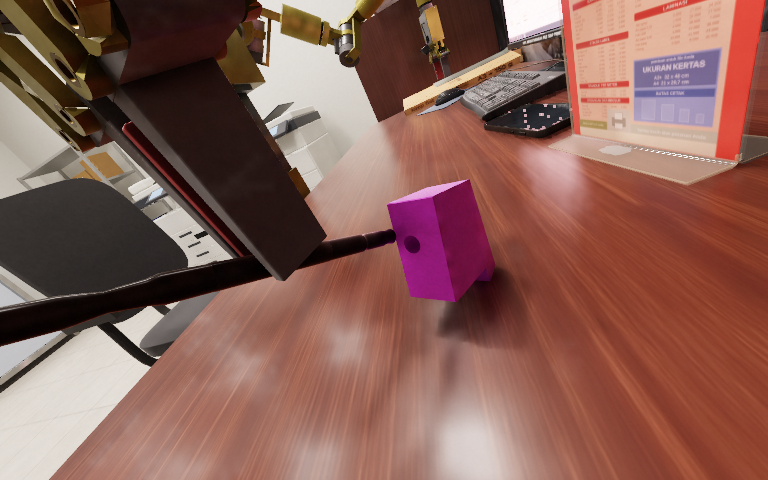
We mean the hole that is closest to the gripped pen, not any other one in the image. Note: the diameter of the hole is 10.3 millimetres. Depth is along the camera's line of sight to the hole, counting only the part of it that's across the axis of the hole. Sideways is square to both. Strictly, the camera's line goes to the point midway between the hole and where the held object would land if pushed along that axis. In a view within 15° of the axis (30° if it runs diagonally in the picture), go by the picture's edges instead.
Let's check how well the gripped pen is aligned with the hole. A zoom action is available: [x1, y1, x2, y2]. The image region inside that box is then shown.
[360, 190, 460, 290]
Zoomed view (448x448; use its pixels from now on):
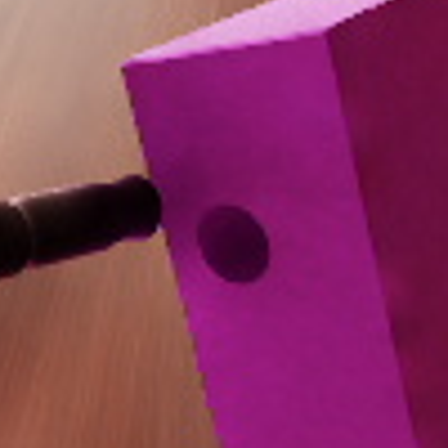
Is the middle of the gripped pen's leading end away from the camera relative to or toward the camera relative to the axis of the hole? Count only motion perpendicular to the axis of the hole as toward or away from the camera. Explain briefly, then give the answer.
Leading end at (140, 206), hole at (232, 244)
Gap along the axis ≈ 3.4 mm
Pushed straight in, it lands at (156, 197)
Its miss has a component of 40.7 px away from the camera
Scale that way ≈ 6.23 px/mm
Offset = 40.7 / 6.23 = 6.5 mm
So: Away
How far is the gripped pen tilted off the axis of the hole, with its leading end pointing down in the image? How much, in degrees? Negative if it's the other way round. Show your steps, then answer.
Leading end at (140, 206)
20 mm back along its center line: (27, 232)
If it were straight, that would be at (32, 266)
The difference has a component of 31.0 px up in the image
At about 9.1 px/mm, that's 31.0 / 9.1 = 3.4 mm
Its rear end leans asin(3.4 / 20) = 10° that way, so its leading end points down in the image
So: 10
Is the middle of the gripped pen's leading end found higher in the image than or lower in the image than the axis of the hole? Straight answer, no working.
Higher
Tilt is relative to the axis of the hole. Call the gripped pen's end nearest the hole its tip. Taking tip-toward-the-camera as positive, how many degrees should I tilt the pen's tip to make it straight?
5 degrees
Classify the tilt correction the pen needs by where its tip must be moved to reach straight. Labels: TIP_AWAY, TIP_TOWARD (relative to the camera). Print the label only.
TIP_TOWARD
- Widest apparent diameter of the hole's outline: 86 px
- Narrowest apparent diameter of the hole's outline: 66 px
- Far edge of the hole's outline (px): (204, 260)
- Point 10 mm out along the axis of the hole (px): (185, 275)
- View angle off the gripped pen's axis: 39°
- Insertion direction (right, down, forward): [0.61, -0.34, 0.71]
